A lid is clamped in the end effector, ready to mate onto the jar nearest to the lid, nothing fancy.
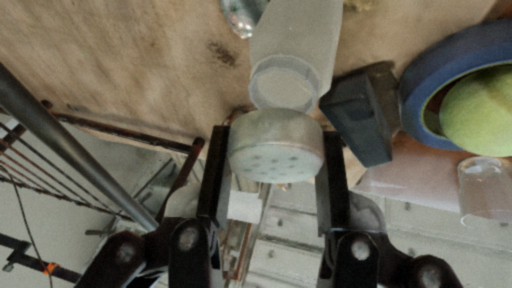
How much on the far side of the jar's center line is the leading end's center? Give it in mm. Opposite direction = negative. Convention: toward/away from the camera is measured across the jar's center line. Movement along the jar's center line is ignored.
-1
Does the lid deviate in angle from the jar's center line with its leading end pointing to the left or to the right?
Left
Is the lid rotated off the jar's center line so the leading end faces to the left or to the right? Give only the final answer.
Left
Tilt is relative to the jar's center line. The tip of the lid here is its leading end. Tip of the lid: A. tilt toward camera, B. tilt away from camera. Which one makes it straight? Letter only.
B
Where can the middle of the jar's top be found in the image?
(281, 97)
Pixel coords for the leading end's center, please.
(274, 135)
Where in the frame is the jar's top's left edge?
(248, 87)
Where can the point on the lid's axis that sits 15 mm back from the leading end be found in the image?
(274, 165)
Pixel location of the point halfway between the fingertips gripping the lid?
(275, 137)
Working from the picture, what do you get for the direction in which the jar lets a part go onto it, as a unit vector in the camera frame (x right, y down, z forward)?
[0.27, -0.78, 0.56]
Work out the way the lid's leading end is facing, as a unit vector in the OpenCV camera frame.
[0.06, -0.86, 0.50]
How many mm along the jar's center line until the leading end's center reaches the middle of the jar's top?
25 mm
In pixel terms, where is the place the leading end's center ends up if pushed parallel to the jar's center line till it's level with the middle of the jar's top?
(286, 97)
